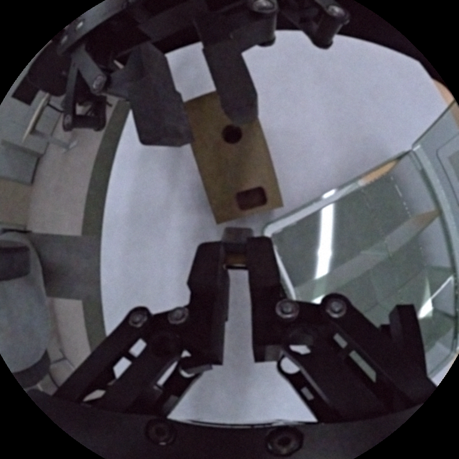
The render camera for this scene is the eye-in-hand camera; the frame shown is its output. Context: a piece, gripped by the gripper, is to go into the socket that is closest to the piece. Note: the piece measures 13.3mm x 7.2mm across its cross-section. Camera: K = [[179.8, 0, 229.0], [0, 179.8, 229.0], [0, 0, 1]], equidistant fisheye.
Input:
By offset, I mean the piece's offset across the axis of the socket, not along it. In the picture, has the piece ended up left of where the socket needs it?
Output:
Yes

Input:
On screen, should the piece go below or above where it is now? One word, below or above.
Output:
above

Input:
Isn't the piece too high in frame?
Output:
No

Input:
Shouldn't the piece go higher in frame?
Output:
Yes

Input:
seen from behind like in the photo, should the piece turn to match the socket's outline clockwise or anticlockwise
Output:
anticlockwise

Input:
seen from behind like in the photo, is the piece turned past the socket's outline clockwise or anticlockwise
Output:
clockwise

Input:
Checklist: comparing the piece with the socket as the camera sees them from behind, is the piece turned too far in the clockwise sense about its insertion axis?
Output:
Yes

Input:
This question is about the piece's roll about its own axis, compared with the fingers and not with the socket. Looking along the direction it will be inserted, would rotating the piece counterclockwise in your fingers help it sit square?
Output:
Yes

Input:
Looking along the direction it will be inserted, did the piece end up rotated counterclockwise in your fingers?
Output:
No

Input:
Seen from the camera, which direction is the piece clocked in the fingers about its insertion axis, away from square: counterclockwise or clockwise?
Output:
clockwise
